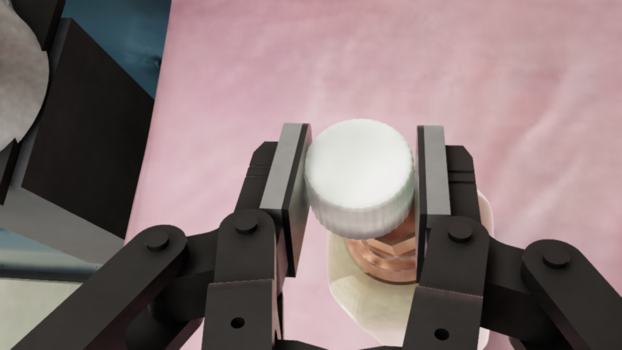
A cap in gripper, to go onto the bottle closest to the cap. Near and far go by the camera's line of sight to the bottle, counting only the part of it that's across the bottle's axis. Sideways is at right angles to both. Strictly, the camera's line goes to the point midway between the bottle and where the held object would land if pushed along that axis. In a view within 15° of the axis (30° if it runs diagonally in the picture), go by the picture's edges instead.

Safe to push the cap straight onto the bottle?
No. Swing the cap's rear end 10° left and 9° toward the camera, pivoting on its leading end. Move the cap 6.3 mm right and 3.1 mm toward the camera. Then guide it straight on.

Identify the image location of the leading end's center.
[361, 193]

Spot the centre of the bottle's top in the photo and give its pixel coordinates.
[391, 205]

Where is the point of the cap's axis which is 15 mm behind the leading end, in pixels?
[358, 163]

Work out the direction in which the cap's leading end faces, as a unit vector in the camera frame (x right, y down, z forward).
[0.12, 0.53, 0.84]

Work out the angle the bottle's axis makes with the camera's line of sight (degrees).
18°

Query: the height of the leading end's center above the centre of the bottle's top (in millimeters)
10.9 mm

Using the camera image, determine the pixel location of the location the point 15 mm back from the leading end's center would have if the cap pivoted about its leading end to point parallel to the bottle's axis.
[352, 175]

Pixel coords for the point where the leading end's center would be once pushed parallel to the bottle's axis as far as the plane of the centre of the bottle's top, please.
[367, 205]
